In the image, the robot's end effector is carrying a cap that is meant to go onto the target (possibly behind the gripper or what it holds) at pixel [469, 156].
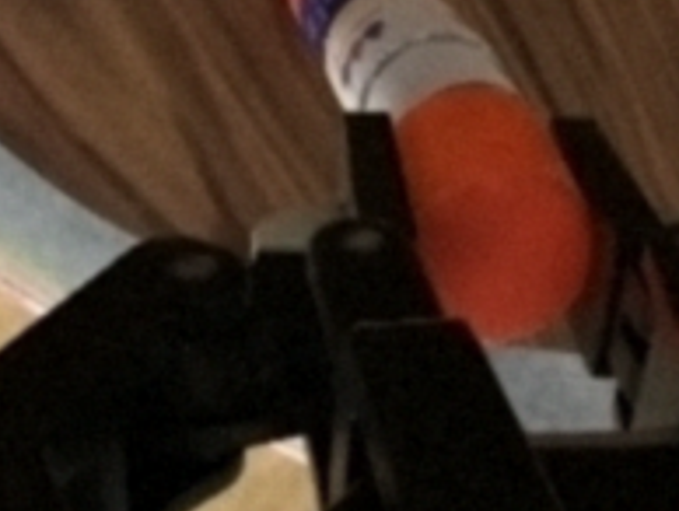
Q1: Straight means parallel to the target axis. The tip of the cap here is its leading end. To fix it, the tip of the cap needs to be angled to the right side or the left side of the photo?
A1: It needs to be angled to the left side.
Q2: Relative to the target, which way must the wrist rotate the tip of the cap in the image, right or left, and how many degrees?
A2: Left, 6 degrees
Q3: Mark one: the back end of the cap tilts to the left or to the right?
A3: left
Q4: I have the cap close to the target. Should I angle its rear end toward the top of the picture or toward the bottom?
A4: Top
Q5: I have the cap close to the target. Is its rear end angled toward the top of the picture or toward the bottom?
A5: Bottom
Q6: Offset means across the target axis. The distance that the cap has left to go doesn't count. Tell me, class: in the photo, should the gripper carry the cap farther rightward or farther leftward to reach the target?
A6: It should carry it farther rightward.
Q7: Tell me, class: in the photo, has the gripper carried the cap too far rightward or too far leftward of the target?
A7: It has carried it too far leftward.
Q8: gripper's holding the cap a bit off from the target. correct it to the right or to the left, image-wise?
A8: to the right
